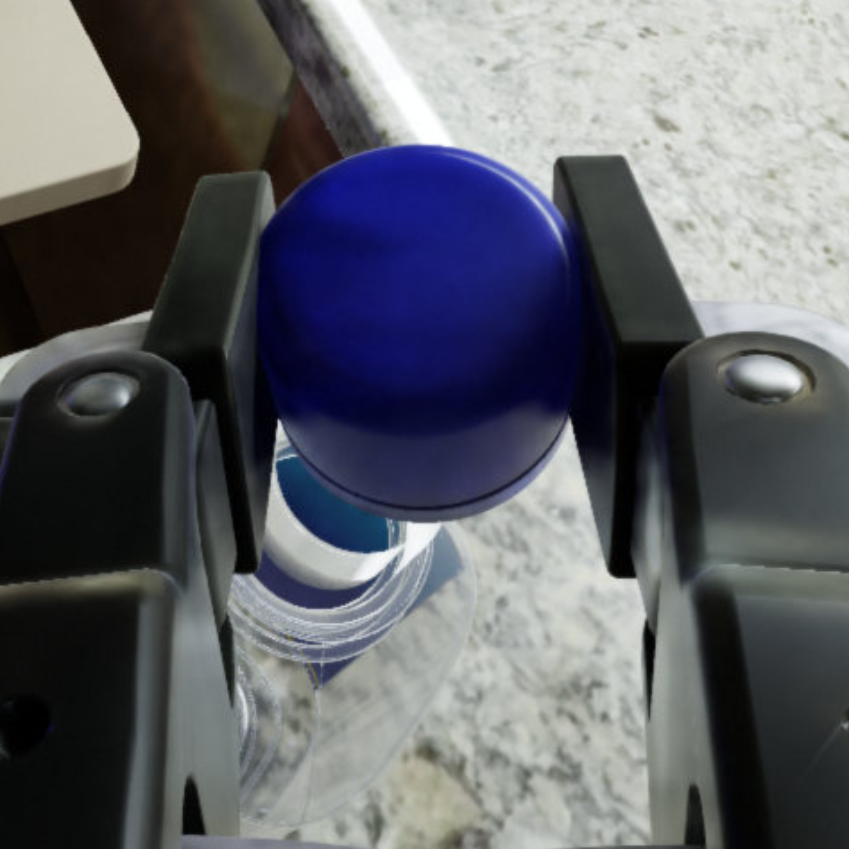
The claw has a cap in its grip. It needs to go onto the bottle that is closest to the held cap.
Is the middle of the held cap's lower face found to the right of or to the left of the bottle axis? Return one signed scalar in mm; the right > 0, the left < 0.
-2
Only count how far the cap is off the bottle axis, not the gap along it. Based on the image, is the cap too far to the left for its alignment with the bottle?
Yes
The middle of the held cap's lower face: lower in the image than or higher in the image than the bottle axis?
Lower
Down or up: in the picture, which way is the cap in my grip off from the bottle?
down
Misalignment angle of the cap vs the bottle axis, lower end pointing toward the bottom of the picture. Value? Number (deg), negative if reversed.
0
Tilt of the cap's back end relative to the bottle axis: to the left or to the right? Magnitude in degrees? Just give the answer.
Left, 21 degrees
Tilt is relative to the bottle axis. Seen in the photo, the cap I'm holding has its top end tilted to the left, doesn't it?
Yes
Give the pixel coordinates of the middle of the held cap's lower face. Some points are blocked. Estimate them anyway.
(421, 381)
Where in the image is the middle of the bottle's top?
(357, 470)
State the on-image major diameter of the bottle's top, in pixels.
200 px
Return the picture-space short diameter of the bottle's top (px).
173 px
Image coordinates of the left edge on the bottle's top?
(261, 461)
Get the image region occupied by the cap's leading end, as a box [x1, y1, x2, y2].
[277, 257, 573, 524]
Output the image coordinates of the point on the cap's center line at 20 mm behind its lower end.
(411, 282)
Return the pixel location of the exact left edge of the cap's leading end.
(276, 391)
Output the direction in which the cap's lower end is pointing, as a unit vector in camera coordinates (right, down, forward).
[0.15, 0.56, 0.82]
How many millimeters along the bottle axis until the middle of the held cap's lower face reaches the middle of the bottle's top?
31 mm
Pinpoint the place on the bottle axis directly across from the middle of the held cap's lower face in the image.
(436, 363)
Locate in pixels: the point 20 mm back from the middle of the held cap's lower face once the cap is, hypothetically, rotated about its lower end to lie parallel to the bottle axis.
(493, 284)
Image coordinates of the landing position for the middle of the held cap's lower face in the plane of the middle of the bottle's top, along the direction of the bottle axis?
(344, 486)
